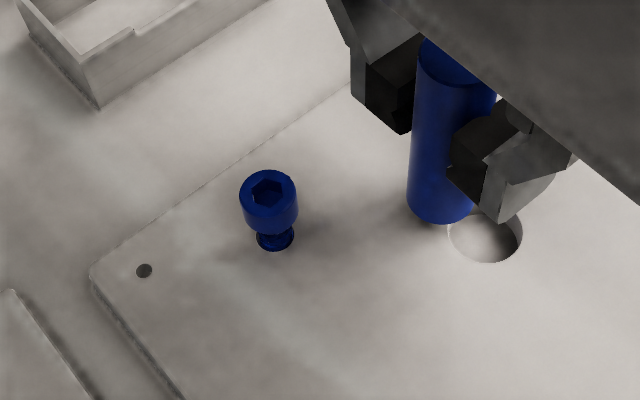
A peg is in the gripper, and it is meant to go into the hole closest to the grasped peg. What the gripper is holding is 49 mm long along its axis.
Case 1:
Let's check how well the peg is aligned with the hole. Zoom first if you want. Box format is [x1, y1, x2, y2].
[330, 0, 640, 310]
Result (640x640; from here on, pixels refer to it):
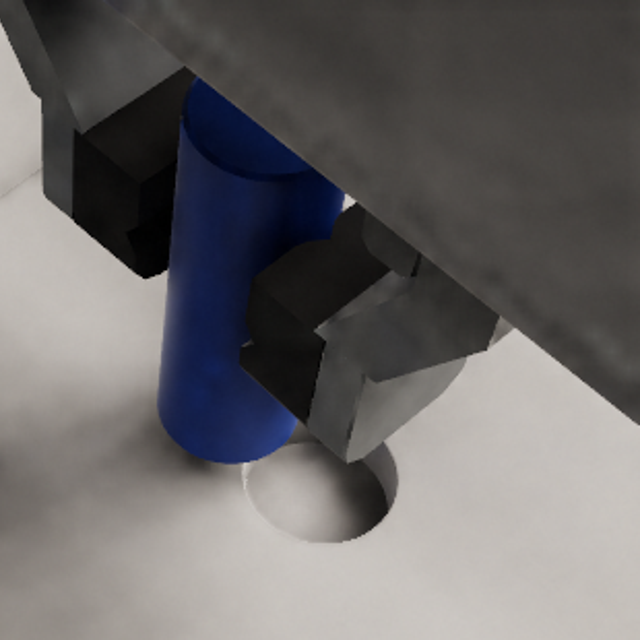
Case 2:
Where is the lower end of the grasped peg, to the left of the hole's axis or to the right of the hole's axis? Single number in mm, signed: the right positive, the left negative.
-11.5
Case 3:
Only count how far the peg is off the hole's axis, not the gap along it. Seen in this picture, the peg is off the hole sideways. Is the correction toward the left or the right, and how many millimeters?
Toward the right, 11.5 mm
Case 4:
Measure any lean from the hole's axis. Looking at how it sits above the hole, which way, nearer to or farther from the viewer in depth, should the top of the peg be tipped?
Toward the viewer
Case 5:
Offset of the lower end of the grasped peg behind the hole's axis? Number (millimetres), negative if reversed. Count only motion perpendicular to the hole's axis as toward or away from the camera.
+4.3
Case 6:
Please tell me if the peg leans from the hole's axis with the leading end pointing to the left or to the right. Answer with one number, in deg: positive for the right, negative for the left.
-1
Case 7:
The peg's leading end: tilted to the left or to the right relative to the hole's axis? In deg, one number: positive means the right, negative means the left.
-1
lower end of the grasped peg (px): (227, 405)
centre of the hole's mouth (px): (320, 475)
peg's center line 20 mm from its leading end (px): (243, 301)
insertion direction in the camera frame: [0.06, 0.52, 0.85]
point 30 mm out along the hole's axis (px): (351, 327)
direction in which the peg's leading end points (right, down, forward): [0.04, 0.54, 0.84]
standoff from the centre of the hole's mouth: 4.7 mm
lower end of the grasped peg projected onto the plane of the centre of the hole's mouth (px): (225, 426)
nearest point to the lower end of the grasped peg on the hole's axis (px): (324, 454)
